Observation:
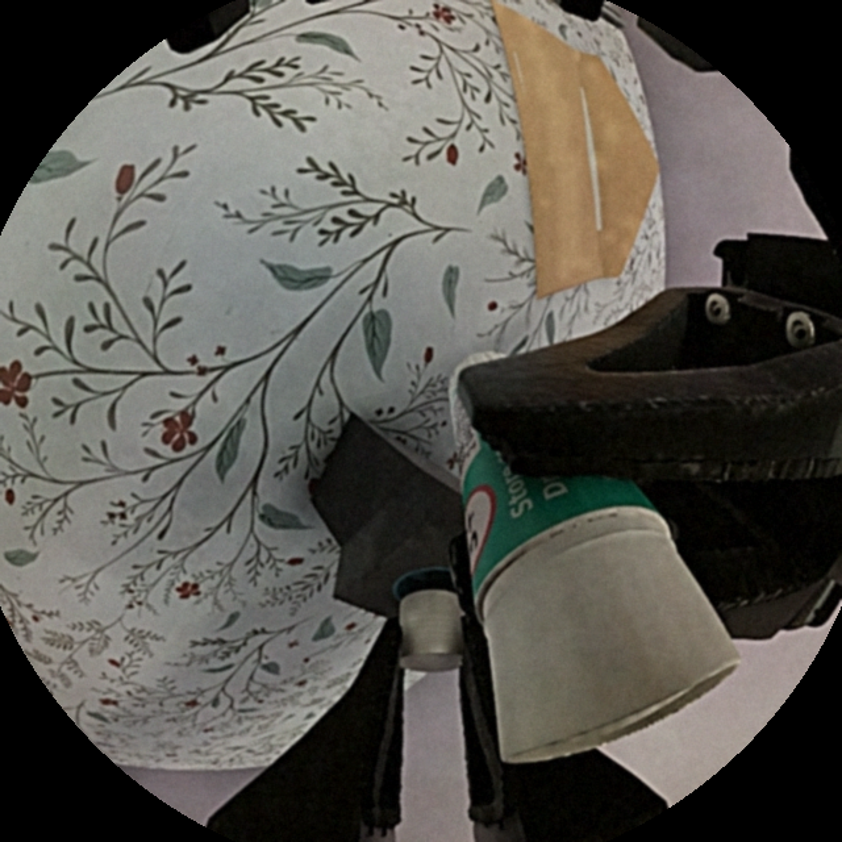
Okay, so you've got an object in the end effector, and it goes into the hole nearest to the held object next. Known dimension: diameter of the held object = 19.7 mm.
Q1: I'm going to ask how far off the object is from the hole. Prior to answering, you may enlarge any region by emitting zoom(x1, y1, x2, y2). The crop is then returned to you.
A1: zoom(370, 520, 530, 680)
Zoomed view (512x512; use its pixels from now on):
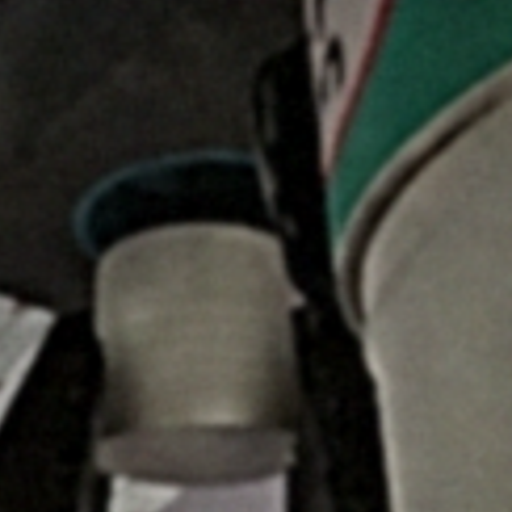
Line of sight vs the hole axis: 57°
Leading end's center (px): (199, 272)
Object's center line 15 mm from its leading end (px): (201, 407)
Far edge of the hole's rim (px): (202, 277)
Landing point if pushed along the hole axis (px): (193, 215)
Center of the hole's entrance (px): (197, 223)
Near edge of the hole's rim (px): (191, 160)
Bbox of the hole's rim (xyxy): [84, 159, 309, 277]
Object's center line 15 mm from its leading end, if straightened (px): (211, 405)
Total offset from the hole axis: 1.8 mm
